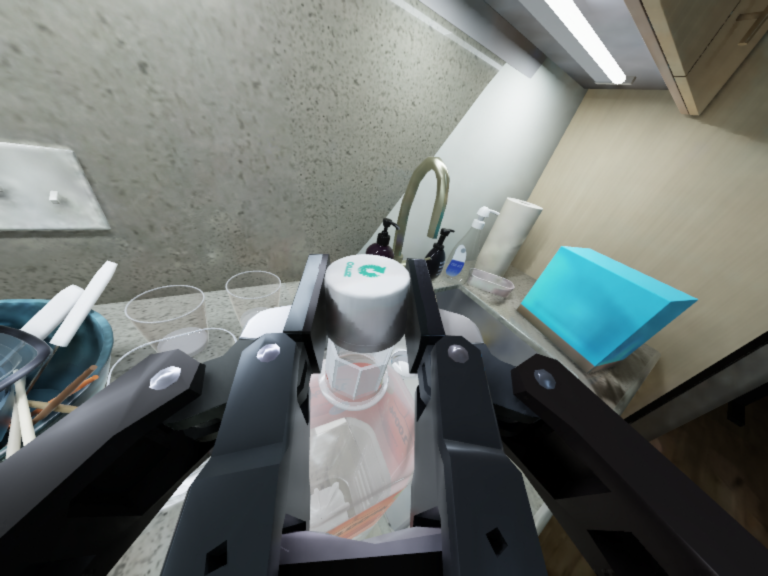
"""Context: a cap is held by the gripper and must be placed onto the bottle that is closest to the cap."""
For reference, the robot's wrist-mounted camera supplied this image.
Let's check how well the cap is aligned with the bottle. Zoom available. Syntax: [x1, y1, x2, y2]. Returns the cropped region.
[310, 280, 470, 440]
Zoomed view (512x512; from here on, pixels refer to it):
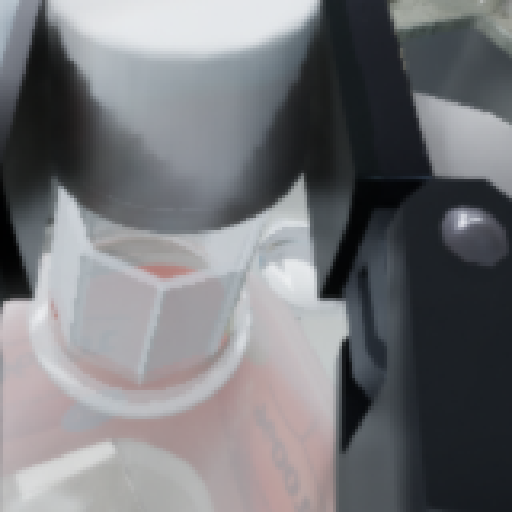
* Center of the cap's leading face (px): (180, 134)
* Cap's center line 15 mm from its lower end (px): (184, 37)
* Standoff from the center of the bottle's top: 8.5 mm
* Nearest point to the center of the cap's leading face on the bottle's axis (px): (178, 152)
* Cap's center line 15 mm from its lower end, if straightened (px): (201, 39)
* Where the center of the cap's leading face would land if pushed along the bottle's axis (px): (169, 180)

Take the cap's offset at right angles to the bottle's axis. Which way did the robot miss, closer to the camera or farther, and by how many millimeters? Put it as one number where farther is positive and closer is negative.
+3.3 mm

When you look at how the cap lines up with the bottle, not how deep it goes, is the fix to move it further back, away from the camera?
No

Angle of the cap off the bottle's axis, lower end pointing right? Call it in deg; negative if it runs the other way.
+7.7
